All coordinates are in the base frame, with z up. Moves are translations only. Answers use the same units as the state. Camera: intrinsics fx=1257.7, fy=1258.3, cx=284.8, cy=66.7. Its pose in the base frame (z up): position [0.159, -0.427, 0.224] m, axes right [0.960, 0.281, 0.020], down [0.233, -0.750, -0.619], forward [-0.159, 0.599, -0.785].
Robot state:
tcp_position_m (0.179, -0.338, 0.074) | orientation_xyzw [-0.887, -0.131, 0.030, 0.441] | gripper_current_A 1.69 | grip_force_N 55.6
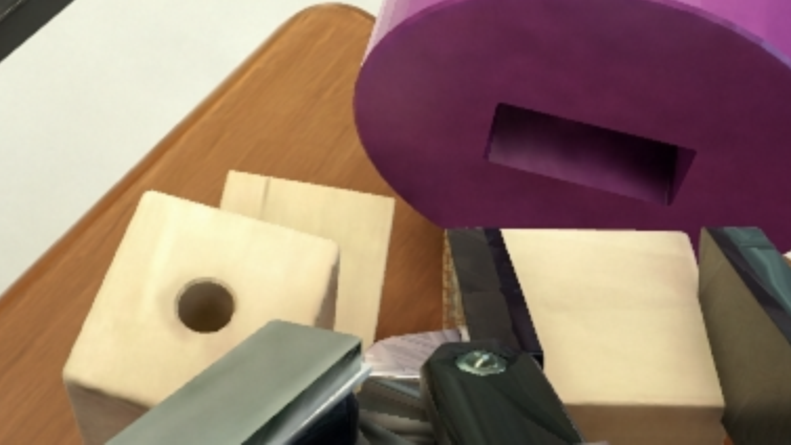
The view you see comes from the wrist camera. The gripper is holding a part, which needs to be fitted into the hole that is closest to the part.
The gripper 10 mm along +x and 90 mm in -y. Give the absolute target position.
(0.189, -0.428, 0.074)
